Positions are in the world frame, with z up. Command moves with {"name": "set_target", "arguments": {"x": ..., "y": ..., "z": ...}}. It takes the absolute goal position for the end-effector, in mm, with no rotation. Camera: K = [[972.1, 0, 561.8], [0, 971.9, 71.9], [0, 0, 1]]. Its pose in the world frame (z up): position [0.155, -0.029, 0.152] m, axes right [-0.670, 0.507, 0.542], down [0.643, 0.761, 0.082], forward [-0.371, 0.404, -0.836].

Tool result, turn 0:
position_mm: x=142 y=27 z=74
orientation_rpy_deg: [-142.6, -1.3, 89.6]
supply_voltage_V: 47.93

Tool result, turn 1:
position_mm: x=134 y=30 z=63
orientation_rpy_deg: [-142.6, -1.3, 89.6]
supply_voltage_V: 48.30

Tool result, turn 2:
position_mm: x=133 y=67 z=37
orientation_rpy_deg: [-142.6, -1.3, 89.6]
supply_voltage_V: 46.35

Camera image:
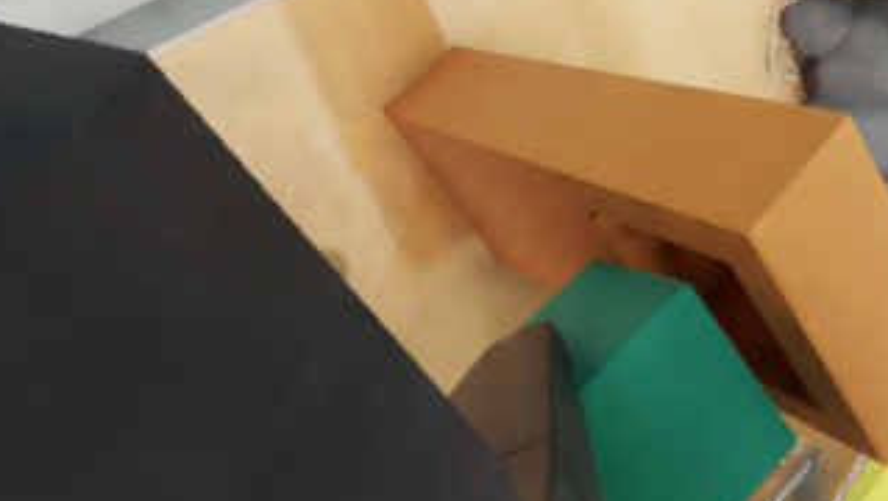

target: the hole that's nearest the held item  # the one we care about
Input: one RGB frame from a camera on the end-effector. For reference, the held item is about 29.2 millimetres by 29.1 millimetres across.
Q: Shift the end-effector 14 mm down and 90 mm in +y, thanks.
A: {"name": "set_target", "arguments": {"x": 133, "y": 157, "z": 23}}
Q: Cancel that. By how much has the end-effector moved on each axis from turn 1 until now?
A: x=-1 y=37 z=-26
